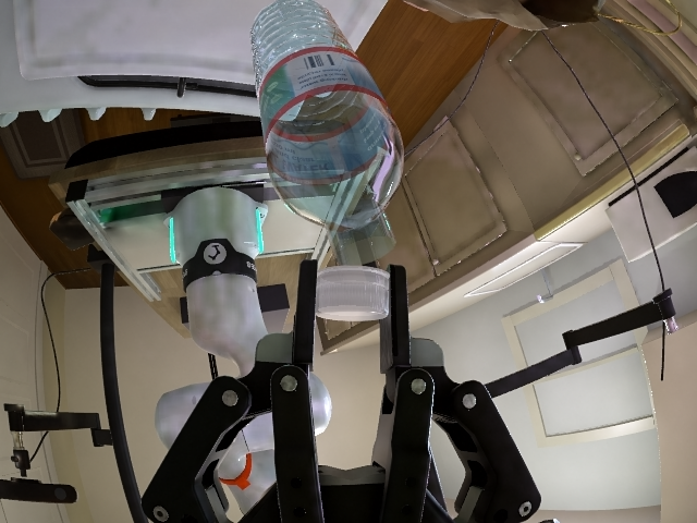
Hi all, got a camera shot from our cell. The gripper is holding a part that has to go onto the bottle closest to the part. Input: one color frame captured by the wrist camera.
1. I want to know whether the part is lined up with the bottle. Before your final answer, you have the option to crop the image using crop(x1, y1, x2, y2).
crop(240, 170, 430, 360)
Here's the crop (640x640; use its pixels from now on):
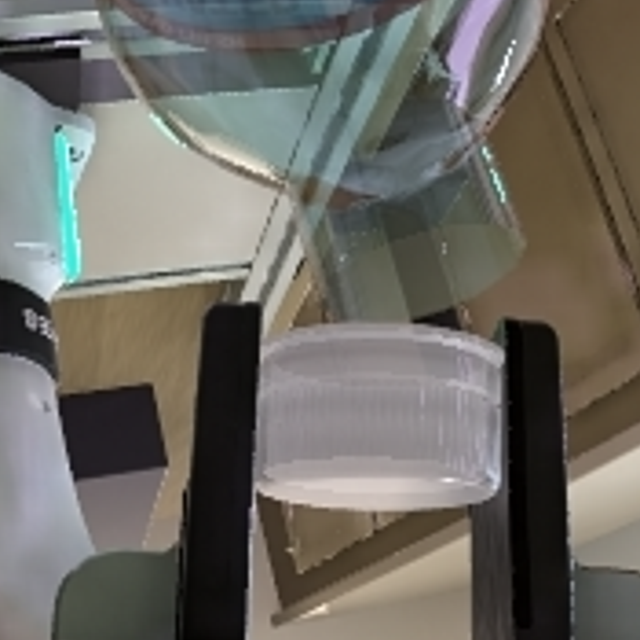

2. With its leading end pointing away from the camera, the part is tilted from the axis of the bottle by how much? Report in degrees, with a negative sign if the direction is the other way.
-2

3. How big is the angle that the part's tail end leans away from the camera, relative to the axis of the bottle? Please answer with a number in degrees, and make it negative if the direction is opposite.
2

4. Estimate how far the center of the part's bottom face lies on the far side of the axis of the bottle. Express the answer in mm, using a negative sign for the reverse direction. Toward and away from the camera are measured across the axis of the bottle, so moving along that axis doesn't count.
-1.1

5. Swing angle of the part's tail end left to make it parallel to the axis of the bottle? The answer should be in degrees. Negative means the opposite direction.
-16

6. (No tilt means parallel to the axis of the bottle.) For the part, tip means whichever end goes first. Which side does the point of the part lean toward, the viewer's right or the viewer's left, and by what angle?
The viewer's right, 16°

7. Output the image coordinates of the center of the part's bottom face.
(378, 360)

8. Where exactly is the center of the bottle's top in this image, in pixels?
(423, 278)

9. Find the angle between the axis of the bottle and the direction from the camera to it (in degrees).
68 degrees

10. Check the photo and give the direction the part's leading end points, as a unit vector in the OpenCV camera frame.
[0.02, -0.95, 0.31]

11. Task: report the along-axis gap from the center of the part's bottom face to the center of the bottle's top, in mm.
8.2 mm

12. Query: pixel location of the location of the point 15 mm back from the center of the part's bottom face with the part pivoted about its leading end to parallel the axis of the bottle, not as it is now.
(414, 489)

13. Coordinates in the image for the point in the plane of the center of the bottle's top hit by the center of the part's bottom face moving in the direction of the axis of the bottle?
(359, 293)
